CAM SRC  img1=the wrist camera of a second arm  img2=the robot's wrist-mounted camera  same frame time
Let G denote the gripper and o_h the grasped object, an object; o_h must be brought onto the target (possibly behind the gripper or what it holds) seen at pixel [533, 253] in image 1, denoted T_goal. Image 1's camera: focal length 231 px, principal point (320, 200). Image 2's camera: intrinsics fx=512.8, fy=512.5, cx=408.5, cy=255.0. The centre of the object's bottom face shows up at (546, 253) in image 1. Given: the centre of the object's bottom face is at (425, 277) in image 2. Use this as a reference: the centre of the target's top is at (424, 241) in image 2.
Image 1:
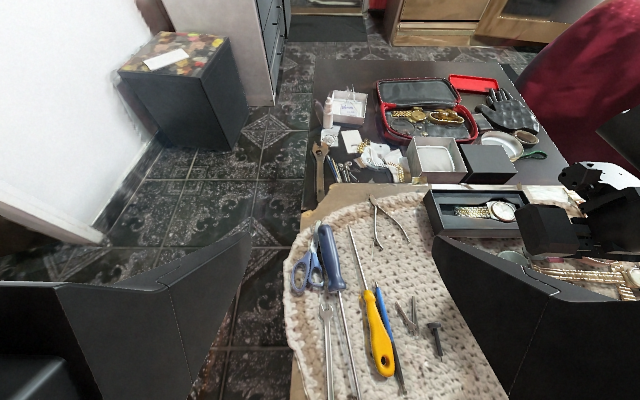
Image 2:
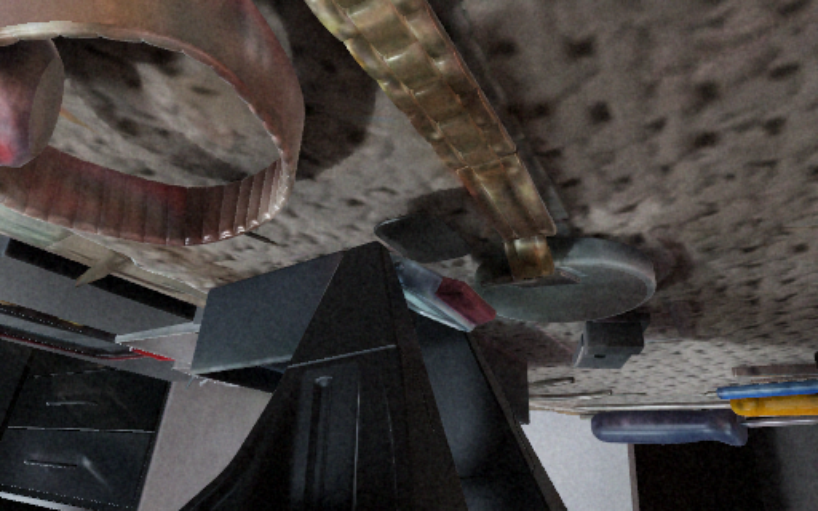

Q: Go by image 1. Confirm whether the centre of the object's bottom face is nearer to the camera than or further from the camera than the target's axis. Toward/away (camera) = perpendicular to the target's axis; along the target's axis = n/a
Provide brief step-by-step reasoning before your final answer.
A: Image 1: leading end at (546, 253), target at (533, 253)
Image 2: leading end at (425, 277), target at (424, 241)
Let g be the gap along the axis, d the offset away from image 1's camera, and s the offset downward in image 1
s ≈ 6.4 mm
In image 1 it looks 13.2 mm out along the axis: 0.69 g + 0.72 d - 0.01 s = 13.2
In image 2 it looks 9.8 mm out along the axis: 0.89 g - 0.28 d - 0.35 s = 9.8
Solving: g = 14.8 mm, d = 4.2 mm
So: further
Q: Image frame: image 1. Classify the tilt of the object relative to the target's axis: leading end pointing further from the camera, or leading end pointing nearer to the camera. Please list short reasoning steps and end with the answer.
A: Leading end at (546, 253)
10 mm back along its center line: (550, 248)
If it were straight, that would be at (551, 251)
The difference has a component of 1.2 px further from the camera
At about 0.58 px/mm, that's 1.2 / 0.58 = 2.1 mm
Its rear end leans asin(2.1 / 10) = 12° that way, so its leading end points nearer to the camera
So: nearer
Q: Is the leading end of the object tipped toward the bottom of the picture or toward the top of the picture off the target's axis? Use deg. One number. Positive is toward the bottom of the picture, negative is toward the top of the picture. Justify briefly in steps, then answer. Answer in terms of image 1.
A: Leading end at (546, 253)
10 mm back along its center line: (550, 248)
If it were straight, that would be at (551, 251)
The difference has a component of 3.2 px toward the top of the picture
At about 0.81 px/mm, that's 3.2 / 0.81 = 4.0 mm
Its rear end leans asin(4.0 / 10) = 24° that way, so its leading end points toward the bottom of the picture
So: 24
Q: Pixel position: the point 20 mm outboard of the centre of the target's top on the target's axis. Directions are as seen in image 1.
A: (543, 249)
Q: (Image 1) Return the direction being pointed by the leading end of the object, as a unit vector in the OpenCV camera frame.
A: [-0.05, 0.83, 0.56]
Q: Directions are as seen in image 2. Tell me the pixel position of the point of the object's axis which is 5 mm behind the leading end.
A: (417, 293)
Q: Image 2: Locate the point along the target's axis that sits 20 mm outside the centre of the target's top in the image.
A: (421, 304)
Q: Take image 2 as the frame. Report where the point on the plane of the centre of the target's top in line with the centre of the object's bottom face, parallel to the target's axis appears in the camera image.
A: (427, 229)
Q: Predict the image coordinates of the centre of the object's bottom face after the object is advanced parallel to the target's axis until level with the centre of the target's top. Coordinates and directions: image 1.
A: (538, 256)
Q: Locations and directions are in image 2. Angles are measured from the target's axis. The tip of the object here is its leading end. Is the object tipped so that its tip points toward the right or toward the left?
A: Its tip points toward the right.
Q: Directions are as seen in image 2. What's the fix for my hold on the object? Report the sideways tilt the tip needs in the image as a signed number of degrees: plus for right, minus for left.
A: -24°
